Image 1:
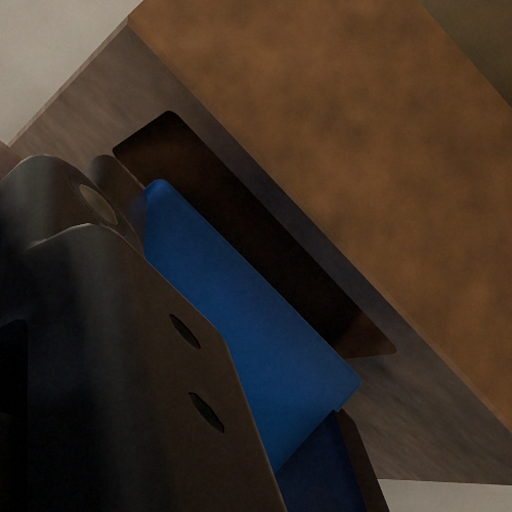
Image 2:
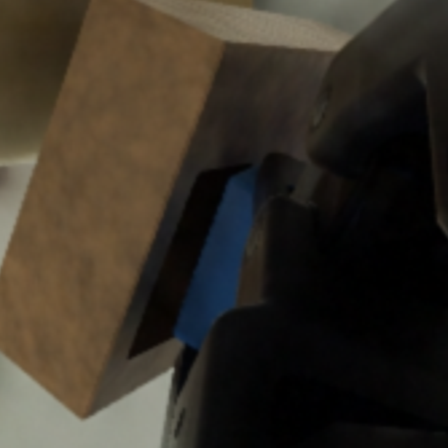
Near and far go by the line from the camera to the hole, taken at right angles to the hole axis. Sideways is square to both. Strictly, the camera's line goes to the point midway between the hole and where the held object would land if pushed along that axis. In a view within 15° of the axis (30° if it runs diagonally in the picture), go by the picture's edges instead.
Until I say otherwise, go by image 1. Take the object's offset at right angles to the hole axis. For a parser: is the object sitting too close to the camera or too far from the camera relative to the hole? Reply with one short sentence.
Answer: It is too far from the camera.
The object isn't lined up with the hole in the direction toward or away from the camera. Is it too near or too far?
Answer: Too far
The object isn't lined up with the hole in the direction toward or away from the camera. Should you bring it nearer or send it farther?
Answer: Nearer
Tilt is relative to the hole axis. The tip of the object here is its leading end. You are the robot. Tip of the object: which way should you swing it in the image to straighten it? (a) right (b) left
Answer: b
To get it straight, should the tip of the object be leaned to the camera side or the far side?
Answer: Lean it 4° to the far side.
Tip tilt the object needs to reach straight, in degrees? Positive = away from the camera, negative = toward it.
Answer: +4°
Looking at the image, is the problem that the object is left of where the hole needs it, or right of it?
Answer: It's right of it.
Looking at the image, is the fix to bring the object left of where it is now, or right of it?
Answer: The fix is to bring it left.
